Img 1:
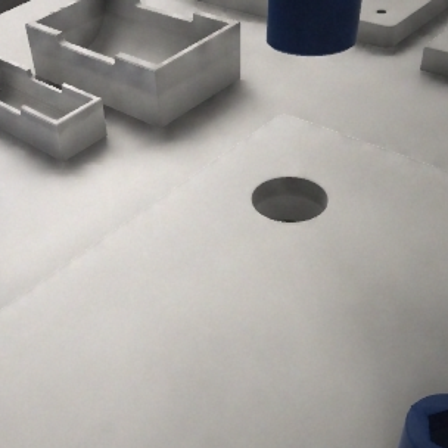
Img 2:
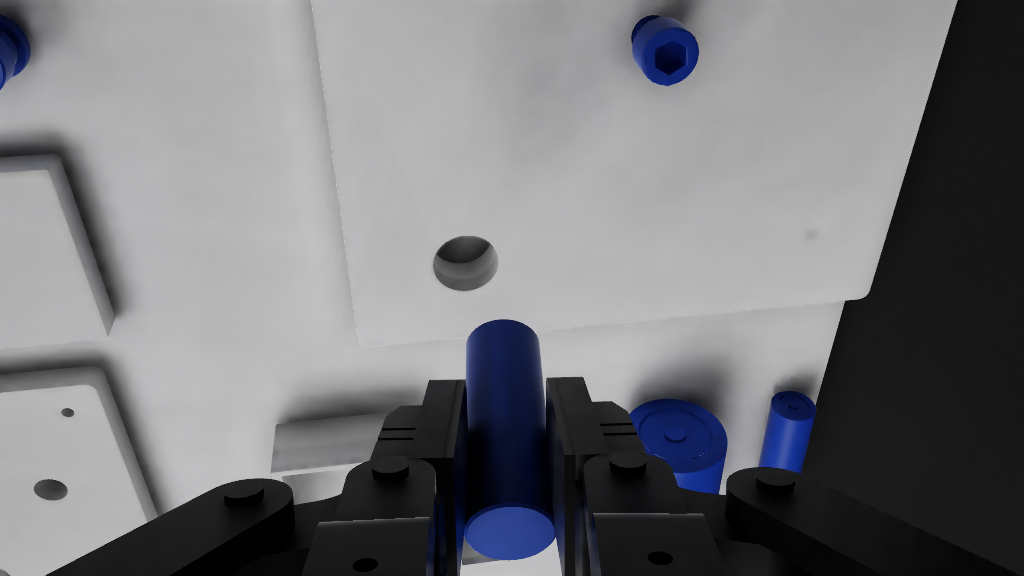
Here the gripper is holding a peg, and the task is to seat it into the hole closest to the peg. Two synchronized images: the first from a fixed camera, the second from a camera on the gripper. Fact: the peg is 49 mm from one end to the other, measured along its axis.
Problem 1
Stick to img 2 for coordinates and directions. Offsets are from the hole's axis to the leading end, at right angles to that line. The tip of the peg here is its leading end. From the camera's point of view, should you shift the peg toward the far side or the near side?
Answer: The far side
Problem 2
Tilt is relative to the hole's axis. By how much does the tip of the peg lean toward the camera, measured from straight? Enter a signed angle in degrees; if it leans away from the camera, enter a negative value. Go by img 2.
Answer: 2°
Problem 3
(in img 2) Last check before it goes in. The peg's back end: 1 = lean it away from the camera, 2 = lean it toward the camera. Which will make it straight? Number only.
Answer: 2
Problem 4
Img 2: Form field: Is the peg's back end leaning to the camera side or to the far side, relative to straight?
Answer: The back end leans 2° to the far side.
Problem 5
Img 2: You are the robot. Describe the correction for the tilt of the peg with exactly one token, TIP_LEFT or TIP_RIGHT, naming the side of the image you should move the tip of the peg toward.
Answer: TIP_LEFT
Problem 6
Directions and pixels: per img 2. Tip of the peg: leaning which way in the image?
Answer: Right
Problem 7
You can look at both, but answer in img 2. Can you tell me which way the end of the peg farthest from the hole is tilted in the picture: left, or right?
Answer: Left
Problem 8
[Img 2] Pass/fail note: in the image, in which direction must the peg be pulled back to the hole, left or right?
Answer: Left
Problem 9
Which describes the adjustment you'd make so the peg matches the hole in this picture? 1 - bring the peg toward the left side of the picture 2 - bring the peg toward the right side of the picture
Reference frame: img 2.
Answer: 1
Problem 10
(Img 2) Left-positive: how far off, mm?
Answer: -5 mm
